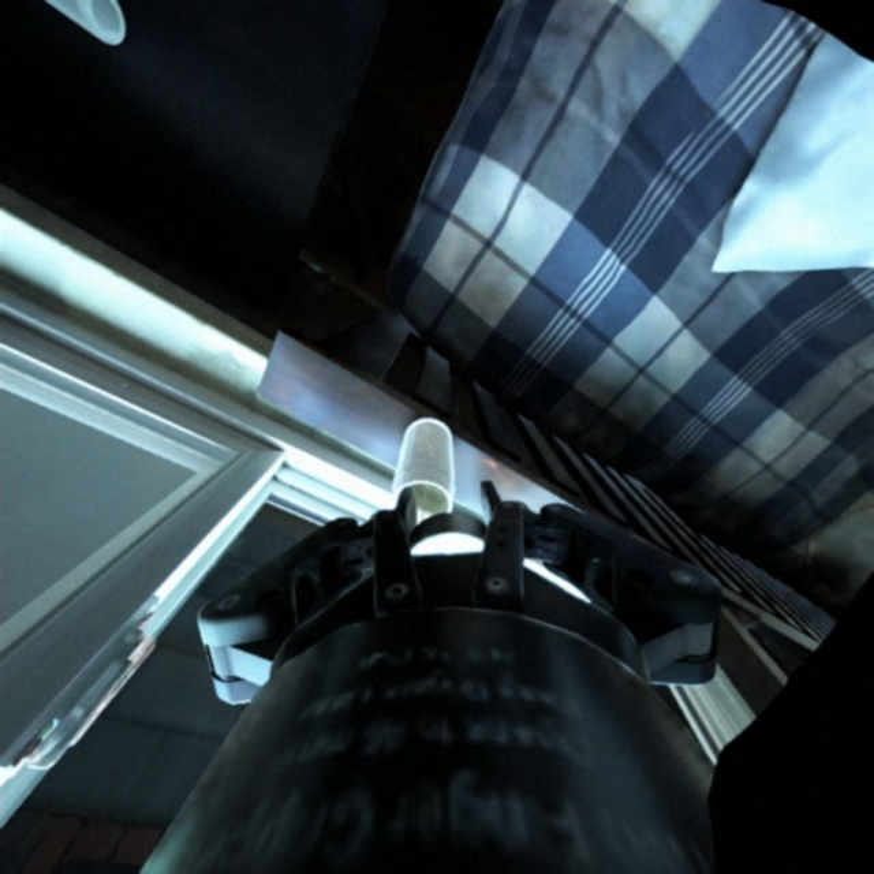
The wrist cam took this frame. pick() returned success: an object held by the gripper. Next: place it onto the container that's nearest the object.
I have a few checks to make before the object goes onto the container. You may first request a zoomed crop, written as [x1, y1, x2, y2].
[330, 410, 530, 610]
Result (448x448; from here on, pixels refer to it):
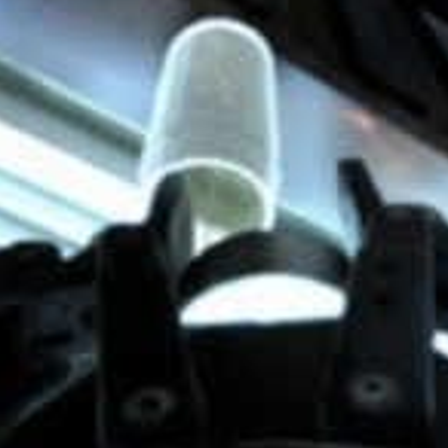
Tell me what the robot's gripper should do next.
Tilt the object's tail end 2.8 deg away from the viewer, pivoting on its leading end. Move the object 0.0167 m to the left and 0.0052 m away from the viewer. Then push it straight on.
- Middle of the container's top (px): (206, 211)
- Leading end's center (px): (270, 301)
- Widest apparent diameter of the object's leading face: 192 px
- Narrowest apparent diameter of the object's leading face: 138 px
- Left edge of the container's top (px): (138, 209)
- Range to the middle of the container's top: 18.2 cm
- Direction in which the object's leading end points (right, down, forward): [0.01, -0.44, 0.90]
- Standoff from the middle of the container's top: 0.0349 m
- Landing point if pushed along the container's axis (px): (266, 199)
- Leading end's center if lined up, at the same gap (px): (197, 314)
